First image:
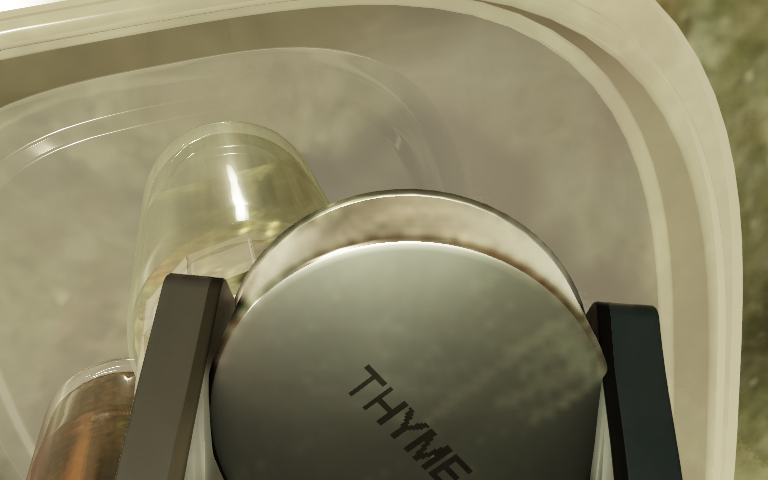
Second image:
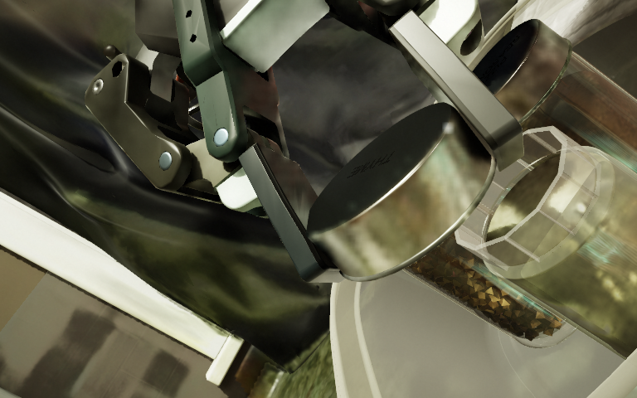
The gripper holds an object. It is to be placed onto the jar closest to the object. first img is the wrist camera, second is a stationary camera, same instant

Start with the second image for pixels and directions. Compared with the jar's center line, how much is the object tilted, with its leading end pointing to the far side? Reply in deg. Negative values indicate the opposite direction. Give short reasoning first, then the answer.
Leading end at [409, 209]
10 mm back along its center line: [382, 179]
If it were straight, that would be at [375, 187]
The difference has a component of 0.5 px to the near side
At about 1.09 px/mm, that's 0.5 / 1.09 = 0.5 mm
Its tail end leans asin(0.5 / 10) = 3° that way, so its leading end points to the far side
=> 3
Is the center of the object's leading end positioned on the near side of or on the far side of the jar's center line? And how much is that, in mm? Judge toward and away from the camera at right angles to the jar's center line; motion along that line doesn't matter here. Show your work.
The second image: leading end at [409, 209], jar at [502, 187]
The first image: leading end at [406, 360], jar at [266, 375]
Let g be the gap along the axis, d the offset away from the second image's camera, and s the offset downward in the second image
s ≈ 17.0 mm
In the second image it looks 12.9 mm out along the axis: 0.89 g + 0.46 d - 0.04 s = 12.9
In the first image it looks 2.0 mm out along the axis: 0.52 g + 0.85 d + 0.01 s = 2.0
Solving: g = 20.7 mm, d = -10.5 mm
=> 10.5 mm to the near side
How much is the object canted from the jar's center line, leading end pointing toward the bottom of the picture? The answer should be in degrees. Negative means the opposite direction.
15
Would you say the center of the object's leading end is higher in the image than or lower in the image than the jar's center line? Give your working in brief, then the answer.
Leading end at [409, 209], jar at [502, 187]
Gap along the axis ≈ 20.7 mm
Pushed straight on, it lands at [478, 253]
Its miss has a component of 68.5 px toward the bottom of the picture
Scale that way ≈ 4.04 px/mm
Offset = 68.5 / 4.04 = 17.0 mm
=> Lower
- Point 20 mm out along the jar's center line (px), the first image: [282, 457]
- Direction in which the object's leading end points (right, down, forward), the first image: [0.02, -0.35, 0.94]
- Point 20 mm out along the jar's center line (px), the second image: [441, 145]
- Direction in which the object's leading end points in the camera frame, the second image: [0.68, 0.70, 0.22]
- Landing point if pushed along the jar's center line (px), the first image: [369, 290]
